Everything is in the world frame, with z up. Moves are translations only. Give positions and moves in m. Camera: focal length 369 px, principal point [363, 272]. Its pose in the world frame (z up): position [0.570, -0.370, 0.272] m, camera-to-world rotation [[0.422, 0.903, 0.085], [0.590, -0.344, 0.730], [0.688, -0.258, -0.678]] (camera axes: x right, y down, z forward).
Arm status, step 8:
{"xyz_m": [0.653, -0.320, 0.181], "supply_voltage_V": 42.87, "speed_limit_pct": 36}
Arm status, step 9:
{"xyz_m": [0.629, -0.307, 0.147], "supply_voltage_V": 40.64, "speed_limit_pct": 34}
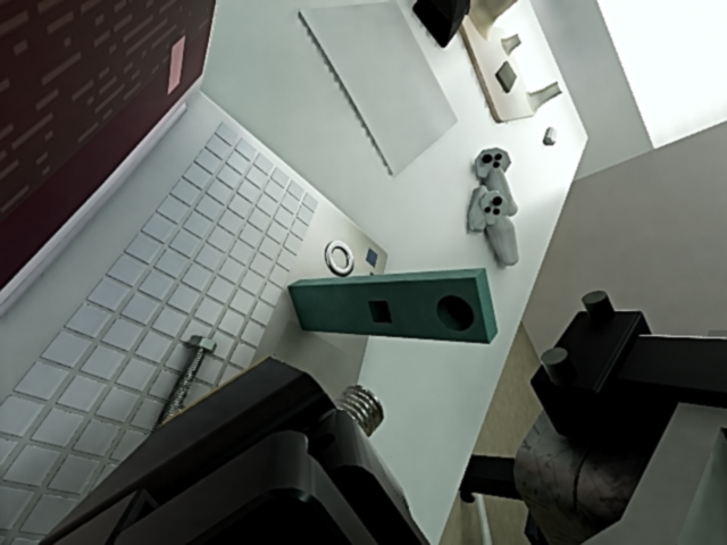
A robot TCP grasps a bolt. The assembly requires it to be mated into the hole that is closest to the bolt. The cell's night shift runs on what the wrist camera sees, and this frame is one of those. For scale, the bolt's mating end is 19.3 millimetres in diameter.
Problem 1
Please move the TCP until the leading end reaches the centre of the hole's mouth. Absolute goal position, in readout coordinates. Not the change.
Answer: [0.629, -0.221, 0.147]

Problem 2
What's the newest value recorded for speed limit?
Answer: 34%

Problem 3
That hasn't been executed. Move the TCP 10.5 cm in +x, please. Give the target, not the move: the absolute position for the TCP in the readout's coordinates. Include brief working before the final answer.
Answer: Now at [0.629, -0.307, 0.147]
Move by [0.105, 0.000, 0.000]
x: 0.629 + 0.105 = 0.734
y: -0.307 + 0.000 = -0.307
z: 0.147 + 0.000 = 0.147
=> [0.734, -0.307, 0.147]
